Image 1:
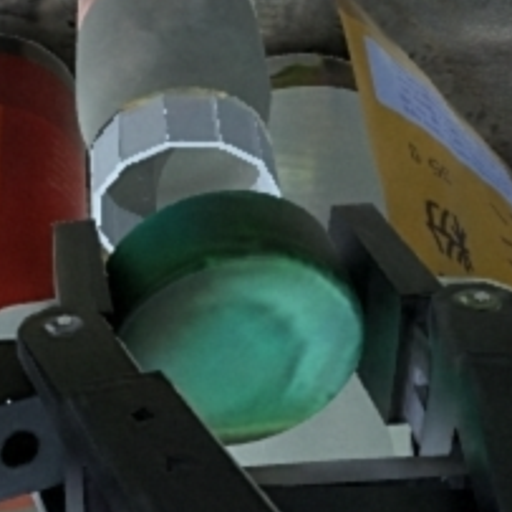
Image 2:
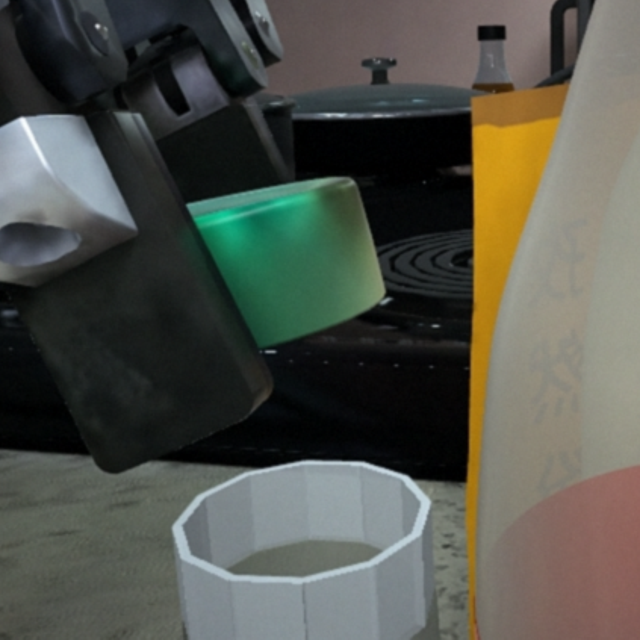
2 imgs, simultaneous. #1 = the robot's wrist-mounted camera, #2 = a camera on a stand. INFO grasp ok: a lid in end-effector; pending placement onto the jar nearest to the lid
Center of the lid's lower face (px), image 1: [215, 292]
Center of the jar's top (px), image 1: [184, 213]
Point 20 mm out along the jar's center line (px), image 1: [193, 291]
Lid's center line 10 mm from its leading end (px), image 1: [225, 330]
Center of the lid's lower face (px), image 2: [240, 328]
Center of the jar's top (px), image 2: [303, 514]
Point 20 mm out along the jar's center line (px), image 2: [294, 382]
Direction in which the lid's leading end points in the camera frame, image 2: [0.22, 0.96, 0.16]
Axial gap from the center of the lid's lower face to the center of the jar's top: 27.2 mm
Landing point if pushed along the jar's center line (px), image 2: [255, 505]
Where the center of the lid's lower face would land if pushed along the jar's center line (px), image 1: [201, 182]
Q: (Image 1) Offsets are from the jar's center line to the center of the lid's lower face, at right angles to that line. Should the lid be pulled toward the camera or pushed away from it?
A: pushed
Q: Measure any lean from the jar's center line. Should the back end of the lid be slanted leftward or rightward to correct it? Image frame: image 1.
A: It should be slanted leftward.
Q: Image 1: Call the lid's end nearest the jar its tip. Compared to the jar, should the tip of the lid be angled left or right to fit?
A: Right.
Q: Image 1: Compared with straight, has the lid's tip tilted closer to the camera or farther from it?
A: Farther from the camera.
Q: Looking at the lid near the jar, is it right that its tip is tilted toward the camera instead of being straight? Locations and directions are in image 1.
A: No
